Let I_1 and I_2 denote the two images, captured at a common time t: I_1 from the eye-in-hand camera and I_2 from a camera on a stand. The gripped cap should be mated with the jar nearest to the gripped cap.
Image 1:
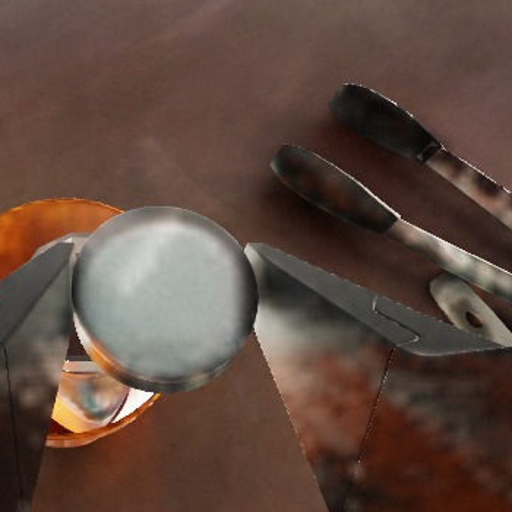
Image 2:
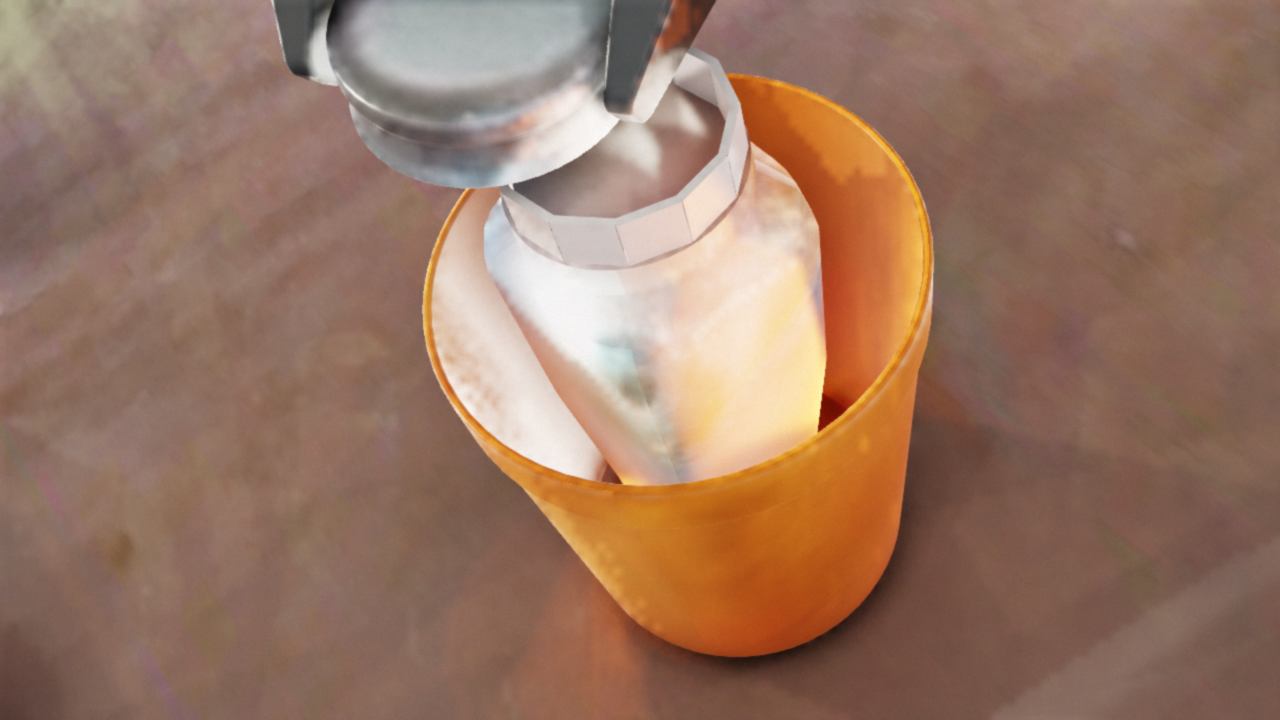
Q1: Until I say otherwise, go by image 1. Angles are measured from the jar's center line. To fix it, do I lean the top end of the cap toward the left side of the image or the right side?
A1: Right side
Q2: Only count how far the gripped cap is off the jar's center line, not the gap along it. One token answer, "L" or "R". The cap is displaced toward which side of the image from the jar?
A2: R
